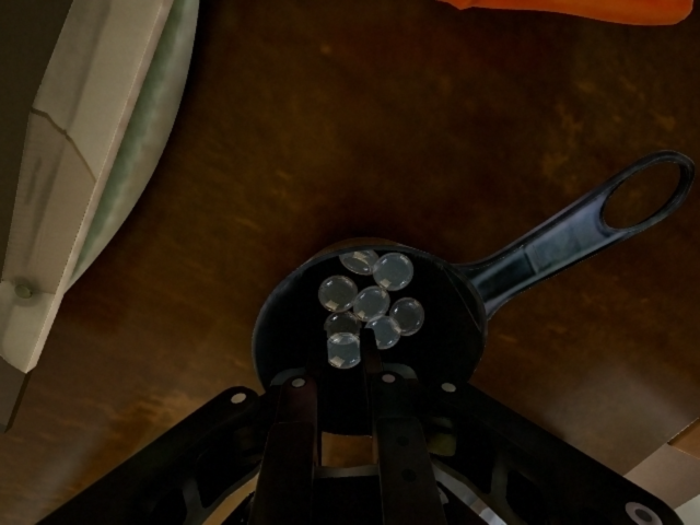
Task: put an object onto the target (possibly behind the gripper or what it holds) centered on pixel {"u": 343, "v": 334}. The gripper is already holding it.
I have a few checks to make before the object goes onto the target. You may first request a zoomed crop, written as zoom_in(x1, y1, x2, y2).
zoom_in(290, 300, 400, 410)
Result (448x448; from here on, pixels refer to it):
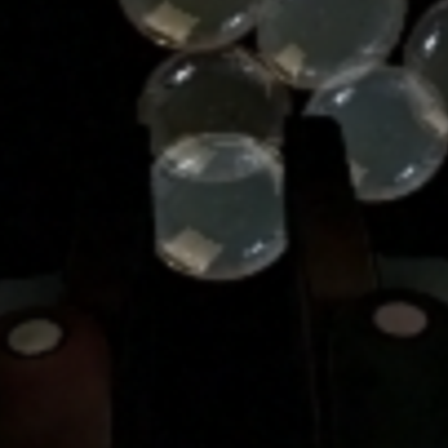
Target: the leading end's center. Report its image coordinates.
(220, 188)
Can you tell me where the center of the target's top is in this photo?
(216, 139)
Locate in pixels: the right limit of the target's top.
(264, 137)
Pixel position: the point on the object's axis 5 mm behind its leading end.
(220, 214)
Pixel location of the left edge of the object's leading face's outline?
(145, 191)
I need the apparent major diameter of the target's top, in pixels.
95 px
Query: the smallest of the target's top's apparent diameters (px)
79 px
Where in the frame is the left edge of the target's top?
(168, 142)
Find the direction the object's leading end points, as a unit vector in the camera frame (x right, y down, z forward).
[-0.03, -0.36, 0.93]
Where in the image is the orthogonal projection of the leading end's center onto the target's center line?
(217, 154)
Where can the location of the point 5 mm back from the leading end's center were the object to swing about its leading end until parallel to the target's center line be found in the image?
(221, 215)
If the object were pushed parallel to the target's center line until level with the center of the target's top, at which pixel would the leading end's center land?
(219, 172)
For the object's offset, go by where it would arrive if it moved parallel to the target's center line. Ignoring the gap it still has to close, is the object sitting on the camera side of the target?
No
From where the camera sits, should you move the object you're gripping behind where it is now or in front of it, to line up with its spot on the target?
In front
